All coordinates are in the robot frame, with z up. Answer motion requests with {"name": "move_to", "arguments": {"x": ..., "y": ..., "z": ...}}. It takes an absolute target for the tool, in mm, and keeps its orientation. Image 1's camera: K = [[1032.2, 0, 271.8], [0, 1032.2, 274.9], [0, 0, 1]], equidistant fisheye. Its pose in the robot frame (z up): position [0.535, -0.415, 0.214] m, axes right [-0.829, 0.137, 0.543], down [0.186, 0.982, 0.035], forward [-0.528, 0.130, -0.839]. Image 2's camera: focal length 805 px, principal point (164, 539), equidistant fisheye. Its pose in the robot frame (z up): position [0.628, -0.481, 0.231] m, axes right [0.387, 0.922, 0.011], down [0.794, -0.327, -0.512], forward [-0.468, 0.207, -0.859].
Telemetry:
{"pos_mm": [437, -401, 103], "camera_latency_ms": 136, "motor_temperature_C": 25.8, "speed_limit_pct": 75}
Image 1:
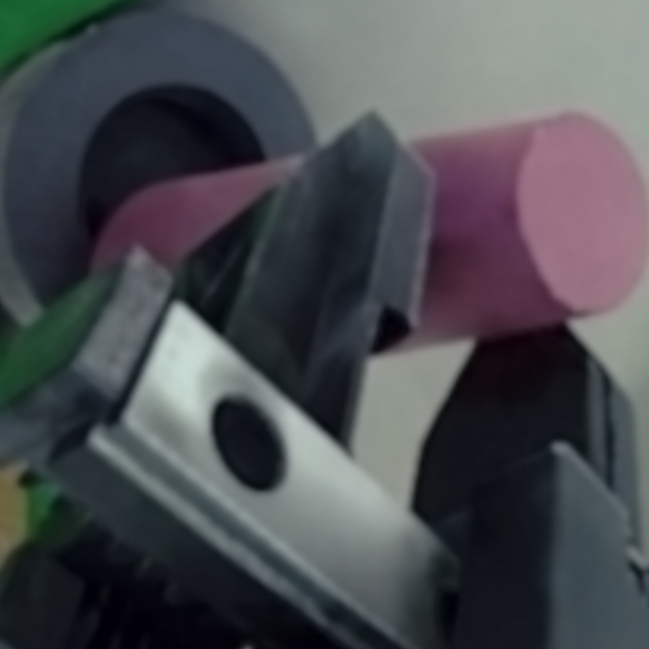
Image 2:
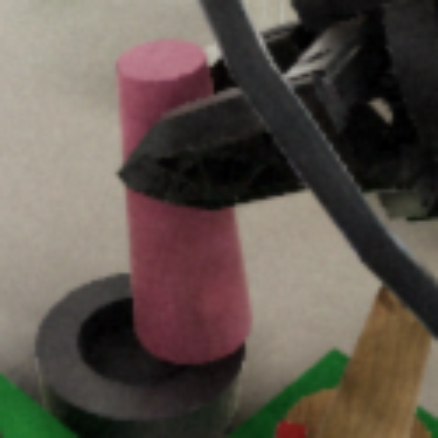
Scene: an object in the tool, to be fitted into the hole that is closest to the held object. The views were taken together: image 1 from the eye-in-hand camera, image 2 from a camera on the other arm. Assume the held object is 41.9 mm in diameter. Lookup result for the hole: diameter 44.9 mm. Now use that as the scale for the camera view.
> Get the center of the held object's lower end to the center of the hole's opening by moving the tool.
{"name": "move_to", "arguments": {"x": 432, "y": -419, "z": 96}}
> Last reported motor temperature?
25.8 C
